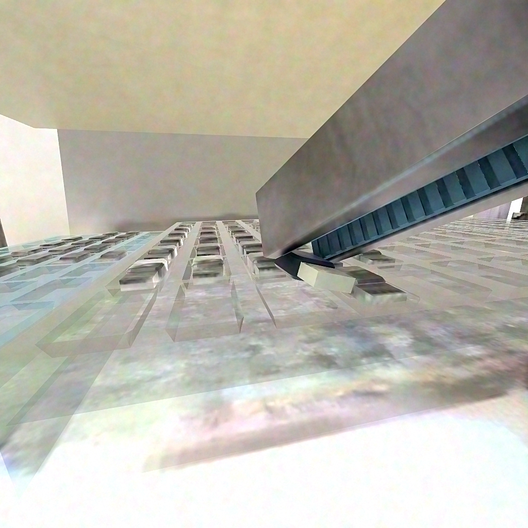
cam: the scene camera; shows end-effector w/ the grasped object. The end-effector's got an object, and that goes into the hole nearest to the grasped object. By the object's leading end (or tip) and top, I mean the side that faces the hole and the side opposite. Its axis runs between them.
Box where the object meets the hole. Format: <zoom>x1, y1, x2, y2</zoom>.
<zoom>230, 190, 450, 410</zoom>
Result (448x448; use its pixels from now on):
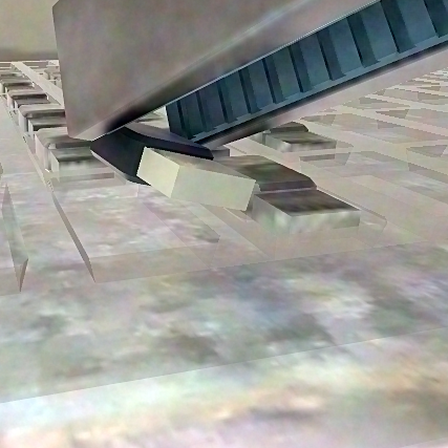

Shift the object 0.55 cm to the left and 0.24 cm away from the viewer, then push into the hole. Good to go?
No. Swing the object's top 14.6° to the left and 6.8° toward the viewer, pivoting on its leading end. Twist it 5.6° clockwise, as seen from its top. Then make that move, and slide it straight in.

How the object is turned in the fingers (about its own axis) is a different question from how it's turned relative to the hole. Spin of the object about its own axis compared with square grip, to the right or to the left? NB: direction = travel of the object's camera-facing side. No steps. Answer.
Left

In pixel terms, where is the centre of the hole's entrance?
(120, 204)

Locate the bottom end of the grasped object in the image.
(155, 181)

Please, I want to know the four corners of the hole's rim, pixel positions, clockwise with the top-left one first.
(45, 178), (140, 170), (226, 241), (88, 257)

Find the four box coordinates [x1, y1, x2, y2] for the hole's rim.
[45, 170, 226, 257]

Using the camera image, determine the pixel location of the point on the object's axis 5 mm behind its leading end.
(164, 151)

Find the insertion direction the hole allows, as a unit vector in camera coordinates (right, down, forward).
[0.02, 0.97, 0.26]

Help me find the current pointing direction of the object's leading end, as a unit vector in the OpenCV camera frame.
[-0.25, 0.95, 0.17]

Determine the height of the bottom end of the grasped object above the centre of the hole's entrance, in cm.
0.49 cm

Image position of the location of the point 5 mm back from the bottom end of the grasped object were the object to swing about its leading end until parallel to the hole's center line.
(155, 151)

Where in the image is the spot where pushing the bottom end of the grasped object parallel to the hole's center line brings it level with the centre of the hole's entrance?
(154, 210)
